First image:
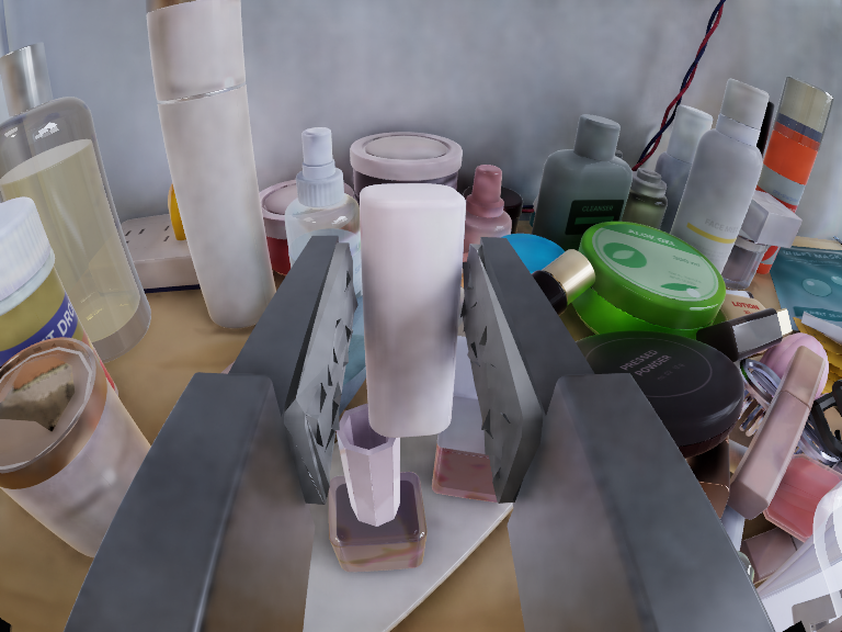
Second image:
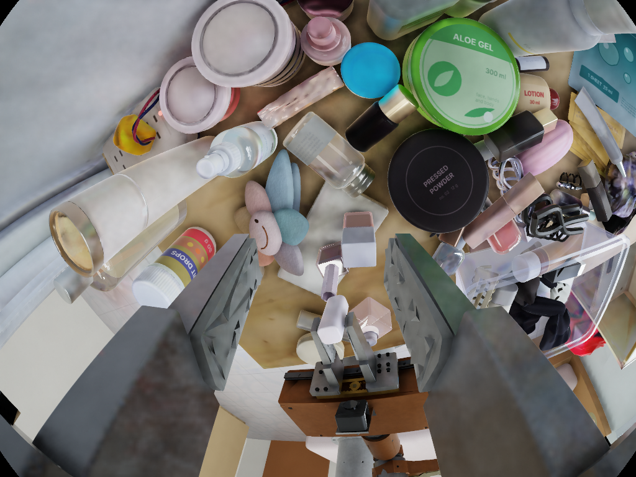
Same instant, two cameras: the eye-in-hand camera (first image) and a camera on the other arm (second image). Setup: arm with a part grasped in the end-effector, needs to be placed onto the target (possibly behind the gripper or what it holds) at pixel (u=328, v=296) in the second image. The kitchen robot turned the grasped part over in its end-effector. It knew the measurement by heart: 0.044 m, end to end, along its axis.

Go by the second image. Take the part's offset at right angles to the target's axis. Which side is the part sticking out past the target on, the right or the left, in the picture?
right

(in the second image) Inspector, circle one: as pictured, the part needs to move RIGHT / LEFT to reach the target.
Left

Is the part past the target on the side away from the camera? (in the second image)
No

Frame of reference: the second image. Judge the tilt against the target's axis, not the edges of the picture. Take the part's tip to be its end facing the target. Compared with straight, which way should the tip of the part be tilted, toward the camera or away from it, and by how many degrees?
Toward the camera, 11.3°

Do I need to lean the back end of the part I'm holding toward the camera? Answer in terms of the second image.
No.

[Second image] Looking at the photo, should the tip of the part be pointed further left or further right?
It should be pointed further left.
